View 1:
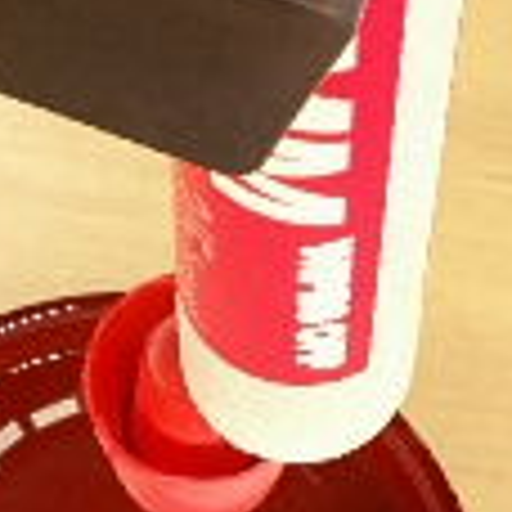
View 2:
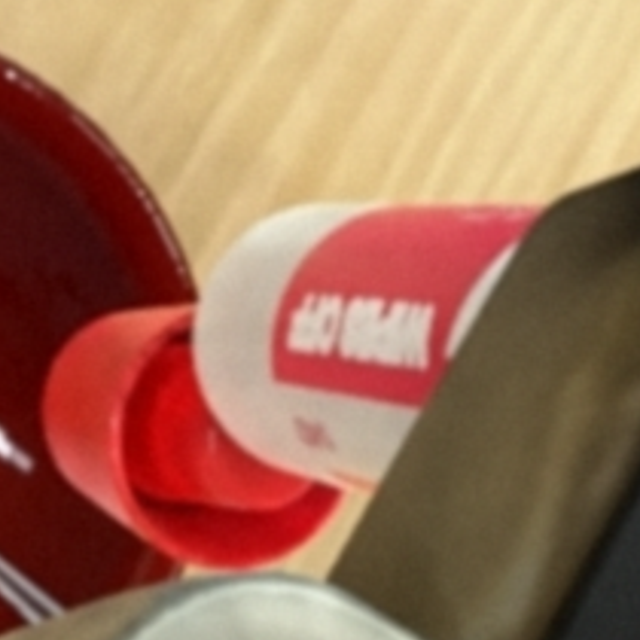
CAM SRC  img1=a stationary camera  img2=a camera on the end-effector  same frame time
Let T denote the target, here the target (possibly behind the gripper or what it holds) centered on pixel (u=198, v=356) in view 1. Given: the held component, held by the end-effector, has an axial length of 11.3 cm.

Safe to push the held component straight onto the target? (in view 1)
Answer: No. Tilt the held component's tail end 2 degrees right and 4 degrees closer to the camera, pivoting on its leading end. Move the held component 8 mm left. Then guide it straight on.
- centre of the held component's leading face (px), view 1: (296, 357)
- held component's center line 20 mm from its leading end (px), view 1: (300, 257)
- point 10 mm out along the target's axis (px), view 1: (199, 317)
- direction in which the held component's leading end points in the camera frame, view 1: [0.09, 0.39, 0.92]
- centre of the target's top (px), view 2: (268, 443)
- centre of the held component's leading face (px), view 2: (318, 339)
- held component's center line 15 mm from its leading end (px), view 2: (396, 349)
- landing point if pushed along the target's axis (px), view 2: (312, 338)
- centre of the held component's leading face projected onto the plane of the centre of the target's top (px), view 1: (295, 361)
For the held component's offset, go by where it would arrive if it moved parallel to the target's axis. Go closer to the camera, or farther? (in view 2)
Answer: Closer.
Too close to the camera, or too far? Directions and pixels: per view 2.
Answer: Too far.
